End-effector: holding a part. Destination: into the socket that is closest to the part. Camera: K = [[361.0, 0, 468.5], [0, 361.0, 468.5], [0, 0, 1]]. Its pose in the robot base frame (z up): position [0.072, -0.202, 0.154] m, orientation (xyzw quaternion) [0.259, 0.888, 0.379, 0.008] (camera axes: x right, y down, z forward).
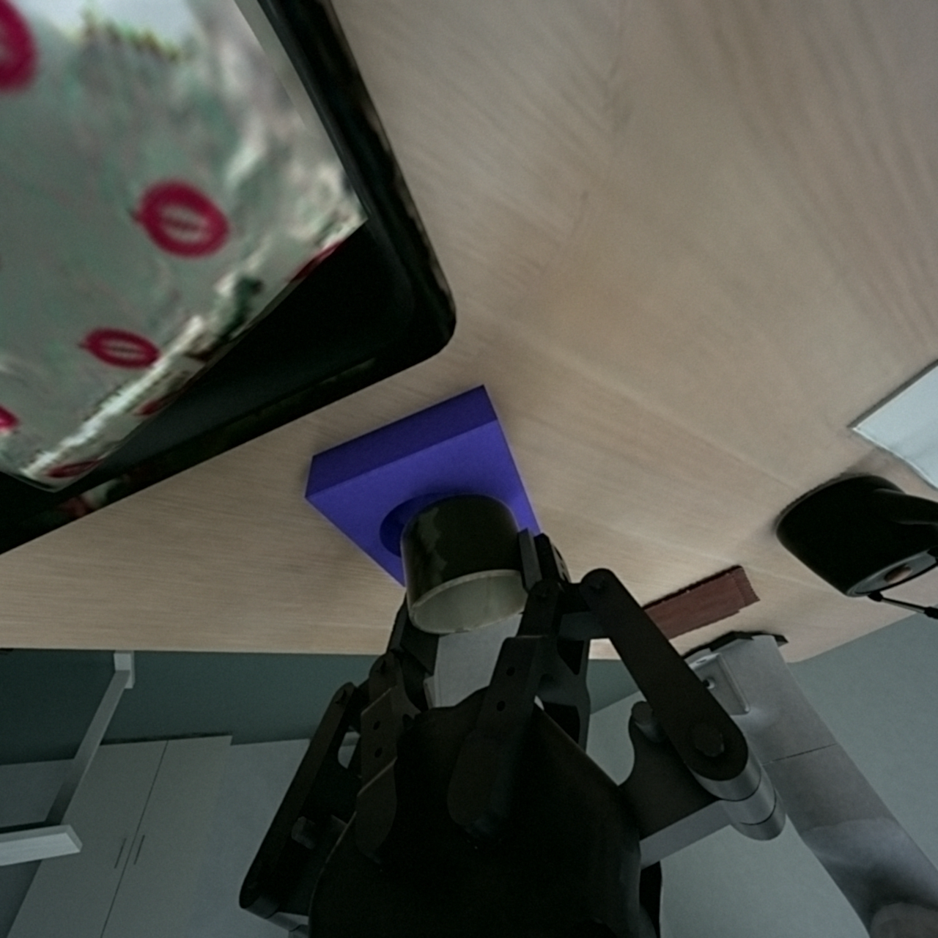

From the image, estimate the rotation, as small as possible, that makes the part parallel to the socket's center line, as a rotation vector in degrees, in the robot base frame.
[4, 0, 0]
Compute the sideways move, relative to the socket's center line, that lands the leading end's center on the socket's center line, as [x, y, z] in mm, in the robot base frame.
[16.5, 8.6, 0.0]
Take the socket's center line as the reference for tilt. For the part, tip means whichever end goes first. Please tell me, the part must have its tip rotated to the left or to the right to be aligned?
To the right.
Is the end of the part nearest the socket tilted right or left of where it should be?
left
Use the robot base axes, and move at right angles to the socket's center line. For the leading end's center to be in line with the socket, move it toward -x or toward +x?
+x
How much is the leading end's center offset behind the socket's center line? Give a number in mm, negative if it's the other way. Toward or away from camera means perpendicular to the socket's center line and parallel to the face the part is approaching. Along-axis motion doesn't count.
-14.7
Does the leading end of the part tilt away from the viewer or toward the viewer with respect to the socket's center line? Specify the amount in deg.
Toward, 3°
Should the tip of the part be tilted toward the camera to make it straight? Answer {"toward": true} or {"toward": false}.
{"toward": false}
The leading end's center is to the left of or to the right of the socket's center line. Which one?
Right
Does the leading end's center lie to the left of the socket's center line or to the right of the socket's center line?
Right
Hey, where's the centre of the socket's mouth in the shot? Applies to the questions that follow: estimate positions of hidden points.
(436, 530)
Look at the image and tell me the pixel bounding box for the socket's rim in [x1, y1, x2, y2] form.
[379, 492, 489, 561]
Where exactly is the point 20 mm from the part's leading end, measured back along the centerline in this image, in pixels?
(464, 558)
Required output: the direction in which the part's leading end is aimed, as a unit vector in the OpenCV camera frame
[-0.21, -0.71, 0.67]
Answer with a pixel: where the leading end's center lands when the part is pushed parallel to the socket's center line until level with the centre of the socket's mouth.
(453, 509)
